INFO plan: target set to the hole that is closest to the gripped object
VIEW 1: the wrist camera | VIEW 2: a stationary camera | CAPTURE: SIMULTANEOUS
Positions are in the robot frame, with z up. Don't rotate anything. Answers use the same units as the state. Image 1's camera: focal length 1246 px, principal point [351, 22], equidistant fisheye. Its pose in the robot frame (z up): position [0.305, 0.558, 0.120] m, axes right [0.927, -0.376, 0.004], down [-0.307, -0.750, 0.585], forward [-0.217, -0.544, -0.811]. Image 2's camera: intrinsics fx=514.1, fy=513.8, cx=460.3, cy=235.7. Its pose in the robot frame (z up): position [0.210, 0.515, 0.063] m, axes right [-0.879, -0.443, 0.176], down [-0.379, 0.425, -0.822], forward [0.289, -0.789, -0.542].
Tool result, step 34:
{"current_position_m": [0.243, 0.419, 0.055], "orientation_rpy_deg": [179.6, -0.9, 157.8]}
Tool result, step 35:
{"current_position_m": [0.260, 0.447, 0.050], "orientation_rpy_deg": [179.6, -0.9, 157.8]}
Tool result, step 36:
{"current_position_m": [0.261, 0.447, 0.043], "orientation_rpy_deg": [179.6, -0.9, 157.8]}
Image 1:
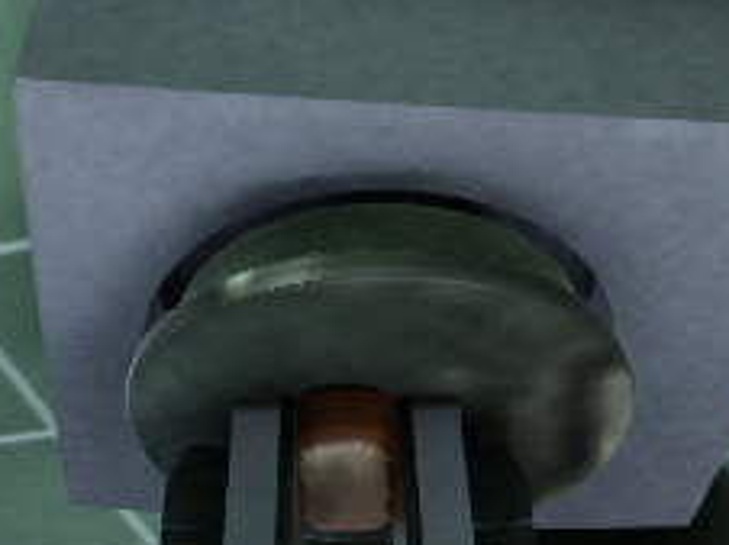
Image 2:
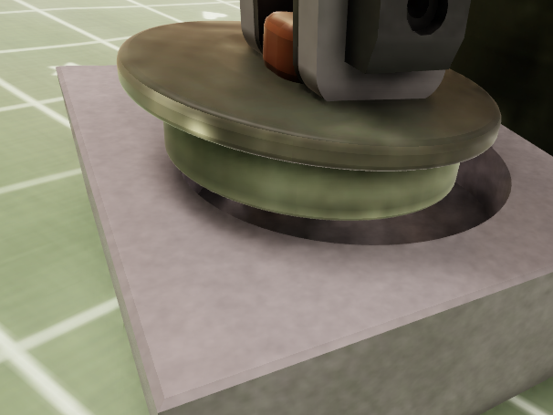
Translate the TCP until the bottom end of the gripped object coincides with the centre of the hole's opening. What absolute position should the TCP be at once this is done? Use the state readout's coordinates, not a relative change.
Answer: [0.258, 0.440, 0.041]
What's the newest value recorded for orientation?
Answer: [179.6, -0.9, 157.8]
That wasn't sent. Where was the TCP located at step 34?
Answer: [0.243, 0.419, 0.055]
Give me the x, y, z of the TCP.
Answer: [0.261, 0.447, 0.043]
